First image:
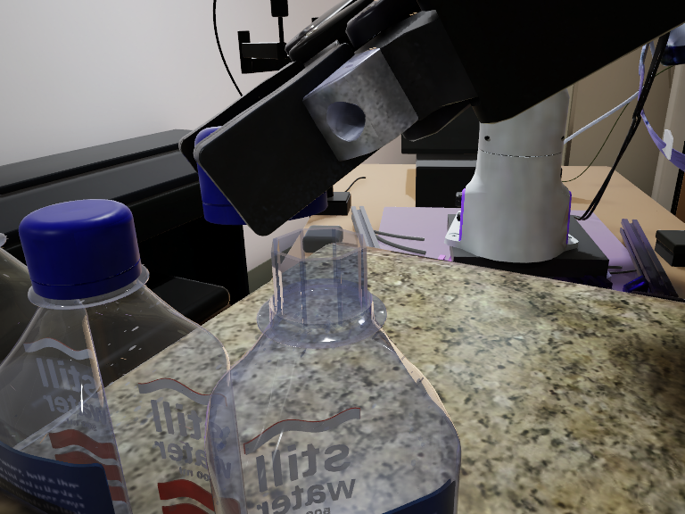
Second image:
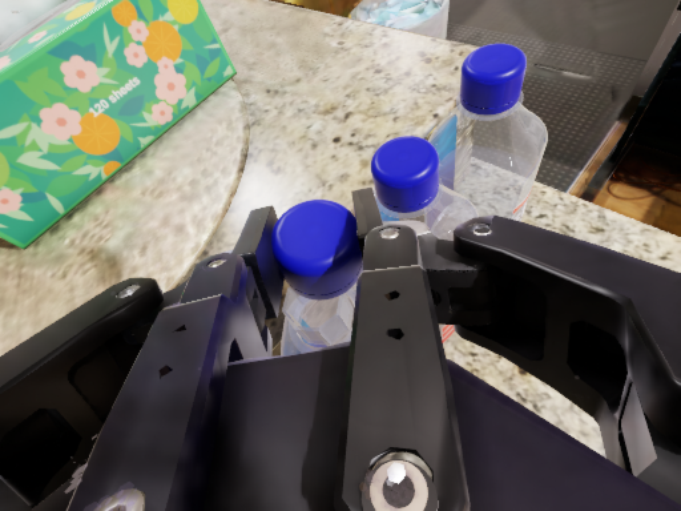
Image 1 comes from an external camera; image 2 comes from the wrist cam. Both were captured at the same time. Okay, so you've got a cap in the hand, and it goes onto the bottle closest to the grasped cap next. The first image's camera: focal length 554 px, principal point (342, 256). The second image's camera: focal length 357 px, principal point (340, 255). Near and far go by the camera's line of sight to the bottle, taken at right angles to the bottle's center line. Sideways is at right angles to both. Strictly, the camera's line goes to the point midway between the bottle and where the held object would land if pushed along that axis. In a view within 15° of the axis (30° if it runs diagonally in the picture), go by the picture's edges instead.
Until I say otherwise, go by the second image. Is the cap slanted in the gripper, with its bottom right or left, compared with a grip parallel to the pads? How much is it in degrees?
Left, 1°
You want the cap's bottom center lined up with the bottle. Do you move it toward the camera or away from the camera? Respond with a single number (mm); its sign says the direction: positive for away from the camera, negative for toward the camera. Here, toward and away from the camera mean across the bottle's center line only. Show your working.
The second image: bottom at (322, 263), bottle at (312, 301)
The first image: bottom at (267, 212), bottle at (318, 242)
Let g be the gap along the axis, d the offset away from the second image's camera, and s the offset to the right in the second image
s ≈ 10.5 mm
In the second image it looks 8.5 mm out along the axis: 0.49 g + 0.87 d - 0.07 s = 8.5
In the first image it looks 7.9 mm out along the axis: 0.94 g - 0.23 d + 0.26 s = 7.9
Solving: g = 7.1 mm, d = 6.6 mm
=> -6.6
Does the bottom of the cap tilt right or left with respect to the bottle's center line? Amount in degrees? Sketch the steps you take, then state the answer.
Bottom at (322, 263)
20 mm back along its center line: (313, 231)
If it were straight, that would be at (305, 232)
The difference has a component of 7.4 px right
At about 3.18 px/mm, that's 7.4 / 3.18 = 2.3 mm
Its back end leans asin(2.3 / 20) = 7° that way, so its bottom points left
=> Left, 7°
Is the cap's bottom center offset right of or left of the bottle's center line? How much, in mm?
Right, 10.5 mm
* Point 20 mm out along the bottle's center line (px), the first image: (314, 159)
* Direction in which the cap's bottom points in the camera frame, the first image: [0.08, 0.96, 0.26]
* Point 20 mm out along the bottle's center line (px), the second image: (294, 276)
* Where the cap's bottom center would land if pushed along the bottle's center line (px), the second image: (328, 272)
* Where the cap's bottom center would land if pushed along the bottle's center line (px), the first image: (269, 240)
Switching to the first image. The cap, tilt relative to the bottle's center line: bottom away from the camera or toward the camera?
Toward
